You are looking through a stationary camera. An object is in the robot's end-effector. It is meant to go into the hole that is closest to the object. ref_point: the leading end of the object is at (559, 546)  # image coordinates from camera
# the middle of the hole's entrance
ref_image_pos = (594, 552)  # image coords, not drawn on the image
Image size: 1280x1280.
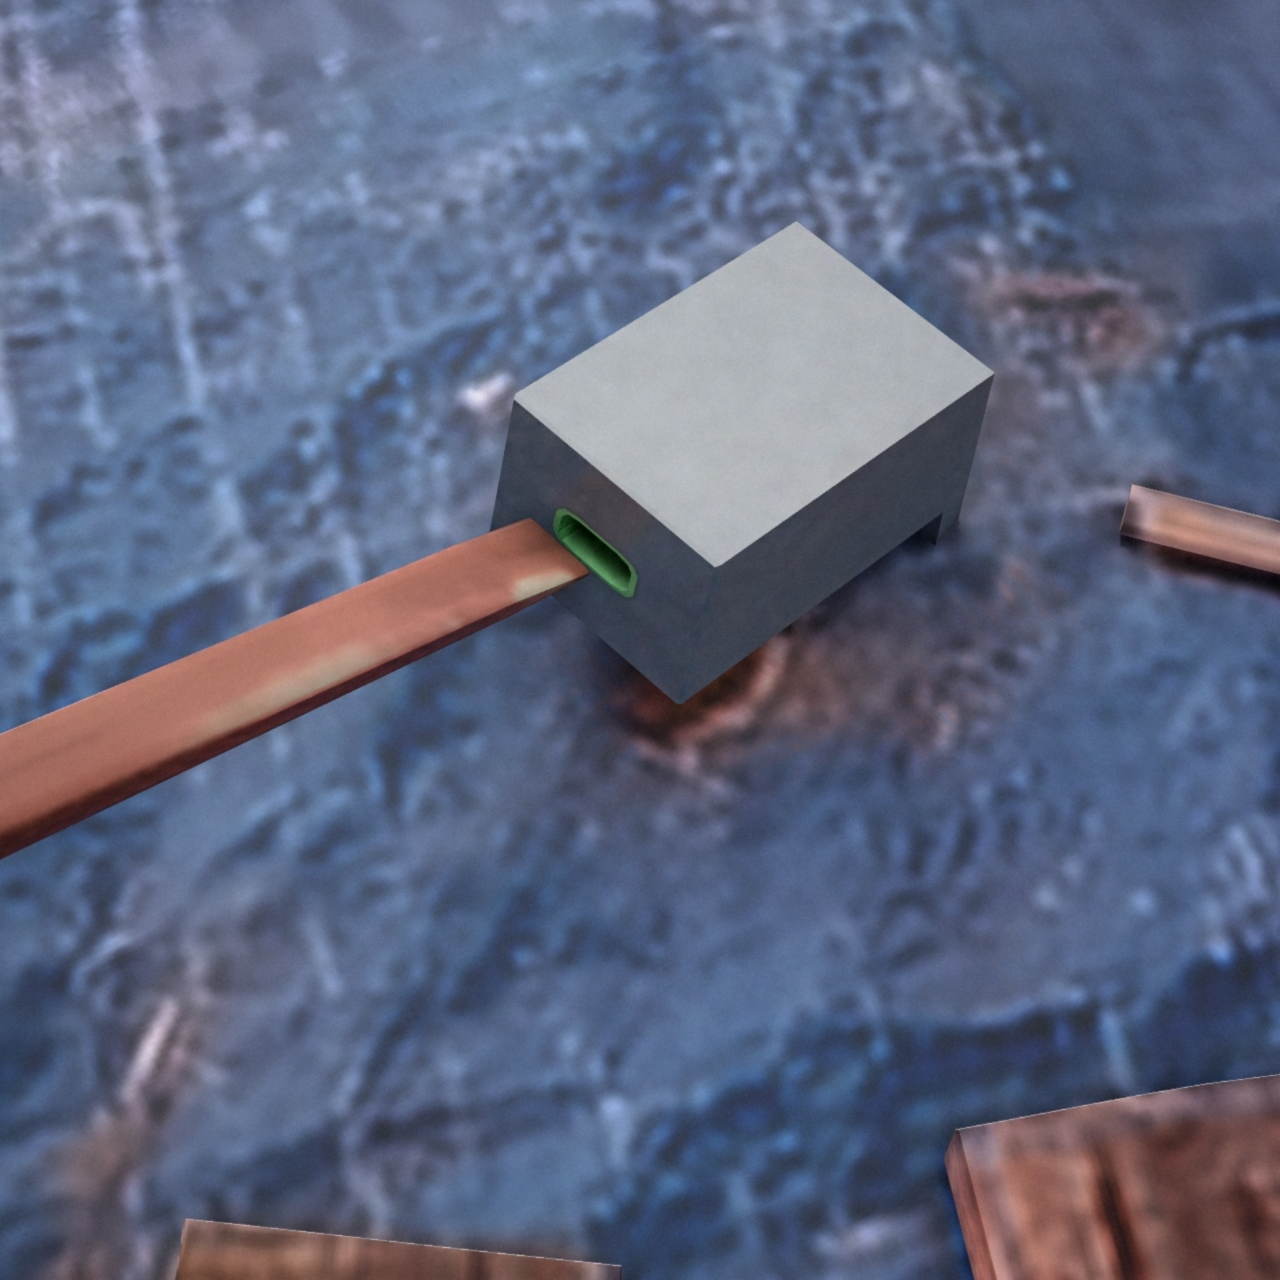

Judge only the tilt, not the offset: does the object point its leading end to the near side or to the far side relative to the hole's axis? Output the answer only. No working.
Far side
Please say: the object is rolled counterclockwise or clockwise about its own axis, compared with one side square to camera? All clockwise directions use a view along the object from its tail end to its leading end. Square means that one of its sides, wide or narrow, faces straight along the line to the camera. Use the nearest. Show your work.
Across its leading end, its midline runs from (529, 518) to (589, 573)
Square to the camera, that would run from (541, 505) to (576, 586)
So it's rolled about 32° counterclockwise
=> Counterclockwise
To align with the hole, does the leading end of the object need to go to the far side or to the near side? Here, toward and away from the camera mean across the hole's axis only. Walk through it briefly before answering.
Leading end at (559, 546), hole at (594, 552)
Gap along the axis ≈ 2.4 mm
Pushed straight in, it lands at (573, 536)
Its miss has a component of 9.1 px to the far side
Scale that way ≈ 4.6 px/mm
Offset = 9.1 / 4.6 = 2.0 mm
=> Near side
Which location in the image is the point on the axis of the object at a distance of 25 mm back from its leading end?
(413, 610)
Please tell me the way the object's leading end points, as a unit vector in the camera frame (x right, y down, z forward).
[0.63, -0.31, 0.71]
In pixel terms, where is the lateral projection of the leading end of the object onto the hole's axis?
(580, 561)
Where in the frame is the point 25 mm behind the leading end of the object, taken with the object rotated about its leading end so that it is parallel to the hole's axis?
(404, 649)
